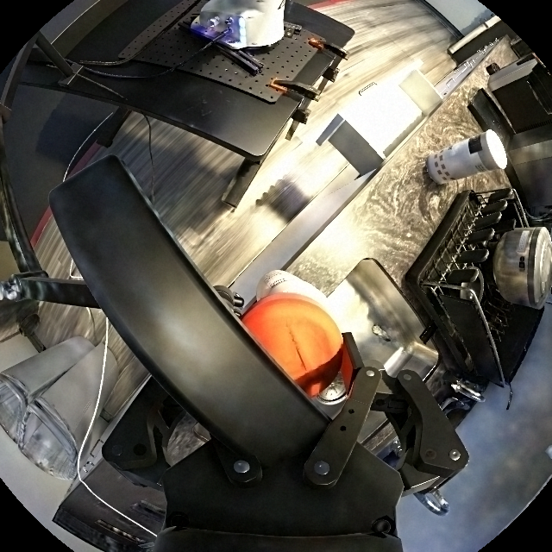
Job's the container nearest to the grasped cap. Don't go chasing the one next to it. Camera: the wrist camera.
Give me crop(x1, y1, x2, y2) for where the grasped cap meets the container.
crop(190, 260, 370, 440)
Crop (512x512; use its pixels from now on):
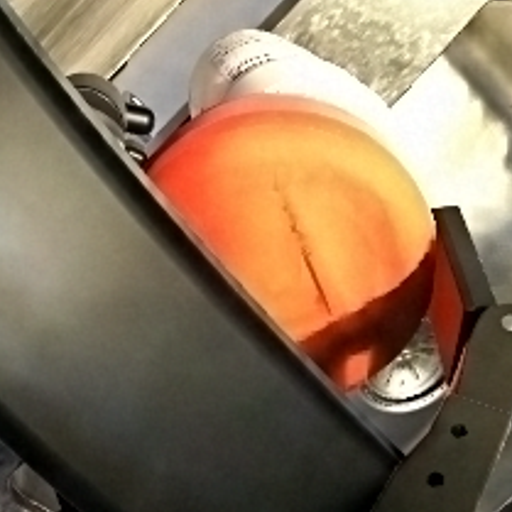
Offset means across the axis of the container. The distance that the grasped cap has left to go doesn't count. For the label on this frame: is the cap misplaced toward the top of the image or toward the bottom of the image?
Top
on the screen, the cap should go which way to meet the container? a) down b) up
a
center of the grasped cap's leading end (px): (278, 227)
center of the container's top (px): (316, 167)
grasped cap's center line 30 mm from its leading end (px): (275, 276)
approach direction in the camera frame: [-0.15, -0.11, 0.98]
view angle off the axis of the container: 22 degrees
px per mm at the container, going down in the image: 2.8
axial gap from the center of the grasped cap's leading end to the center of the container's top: 56 mm
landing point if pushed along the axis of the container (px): (245, 166)
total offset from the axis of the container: 25 mm
